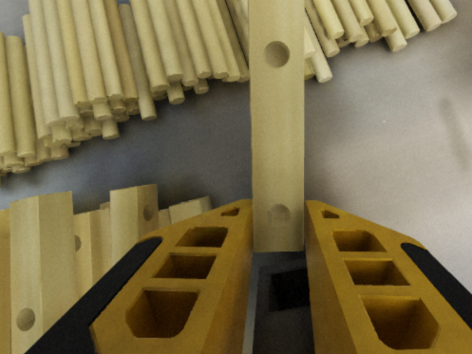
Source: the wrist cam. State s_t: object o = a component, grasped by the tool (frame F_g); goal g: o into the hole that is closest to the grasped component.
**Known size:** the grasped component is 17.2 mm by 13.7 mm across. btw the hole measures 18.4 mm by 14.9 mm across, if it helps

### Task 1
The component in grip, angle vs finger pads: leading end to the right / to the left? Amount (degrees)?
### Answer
1° right
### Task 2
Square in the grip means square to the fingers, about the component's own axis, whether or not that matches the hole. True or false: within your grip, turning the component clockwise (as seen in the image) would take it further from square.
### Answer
False
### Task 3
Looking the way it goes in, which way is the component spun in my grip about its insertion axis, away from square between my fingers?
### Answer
Counterclockwise
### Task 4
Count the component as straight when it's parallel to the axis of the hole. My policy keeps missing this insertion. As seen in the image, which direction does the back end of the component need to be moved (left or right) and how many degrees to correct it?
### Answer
Left, 17 degrees
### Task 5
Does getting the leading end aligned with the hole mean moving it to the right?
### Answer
no
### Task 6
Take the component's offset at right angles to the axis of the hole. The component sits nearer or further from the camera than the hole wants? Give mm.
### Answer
Further, 2.4 mm.
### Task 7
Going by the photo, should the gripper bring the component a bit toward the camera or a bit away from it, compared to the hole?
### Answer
A bit toward the camera, 2.4 mm.
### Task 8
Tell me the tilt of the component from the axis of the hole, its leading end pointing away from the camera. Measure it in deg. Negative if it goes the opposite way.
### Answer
-7
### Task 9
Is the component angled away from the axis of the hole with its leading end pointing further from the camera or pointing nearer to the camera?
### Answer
nearer
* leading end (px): [278, 239]
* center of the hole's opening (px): [291, 288]
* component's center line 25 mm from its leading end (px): [277, 175]
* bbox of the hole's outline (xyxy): [268, 266, 317, 312]
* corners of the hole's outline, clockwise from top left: [269, 274], [312, 266], [317, 303], [268, 312]
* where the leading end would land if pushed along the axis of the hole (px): [292, 281]
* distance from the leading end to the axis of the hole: 0.0027 m
